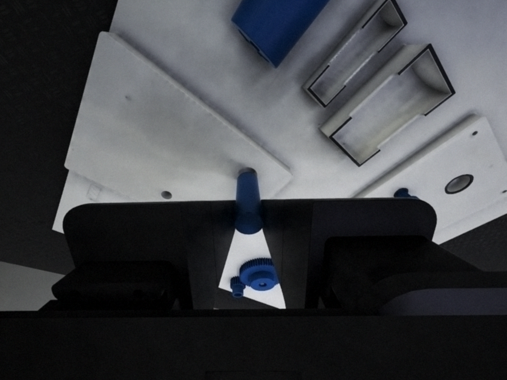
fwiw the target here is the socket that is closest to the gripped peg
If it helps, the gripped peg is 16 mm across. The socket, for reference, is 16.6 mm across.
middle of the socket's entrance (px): [247, 176]
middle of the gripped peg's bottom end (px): [247, 181]
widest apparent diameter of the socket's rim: 20 px
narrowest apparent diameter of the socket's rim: 17 px
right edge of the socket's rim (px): [257, 175]
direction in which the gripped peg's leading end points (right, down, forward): [-0.01, -0.50, 0.87]
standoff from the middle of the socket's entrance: 10.5 mm
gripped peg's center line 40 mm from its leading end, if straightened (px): [249, 218]
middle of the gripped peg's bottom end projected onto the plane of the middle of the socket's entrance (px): [247, 173]
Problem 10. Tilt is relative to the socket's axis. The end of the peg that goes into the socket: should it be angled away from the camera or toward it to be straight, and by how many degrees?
Toward the camera, 5.3°
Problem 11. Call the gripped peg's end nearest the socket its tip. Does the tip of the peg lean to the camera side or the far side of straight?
It leans to the far side, by 5.3°.
